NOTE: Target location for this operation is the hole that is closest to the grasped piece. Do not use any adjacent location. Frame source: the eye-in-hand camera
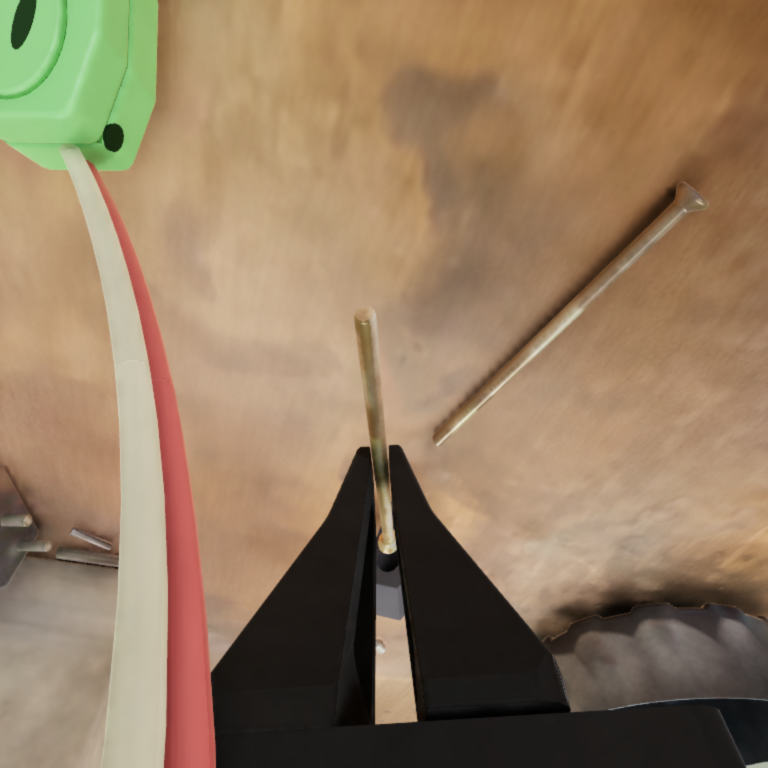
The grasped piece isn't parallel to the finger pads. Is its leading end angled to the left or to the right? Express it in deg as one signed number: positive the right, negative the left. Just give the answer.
-0.7

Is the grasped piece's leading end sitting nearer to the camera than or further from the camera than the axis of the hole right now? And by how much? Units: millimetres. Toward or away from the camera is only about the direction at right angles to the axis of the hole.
3.6 mm nearer

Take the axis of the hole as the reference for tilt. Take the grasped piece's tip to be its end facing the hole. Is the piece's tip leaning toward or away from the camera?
It's leaning away from the camera.

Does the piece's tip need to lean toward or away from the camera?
It needs to lean toward the camera.

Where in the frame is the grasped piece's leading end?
(388, 542)

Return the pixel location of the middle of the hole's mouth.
(388, 560)

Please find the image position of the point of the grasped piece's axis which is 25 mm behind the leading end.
(386, 518)

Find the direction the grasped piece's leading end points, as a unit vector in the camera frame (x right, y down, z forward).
[0.04, 0.58, 0.81]

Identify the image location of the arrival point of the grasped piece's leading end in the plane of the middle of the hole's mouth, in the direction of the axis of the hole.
(391, 568)

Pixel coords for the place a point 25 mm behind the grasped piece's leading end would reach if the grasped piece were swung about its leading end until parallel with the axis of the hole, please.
(385, 503)
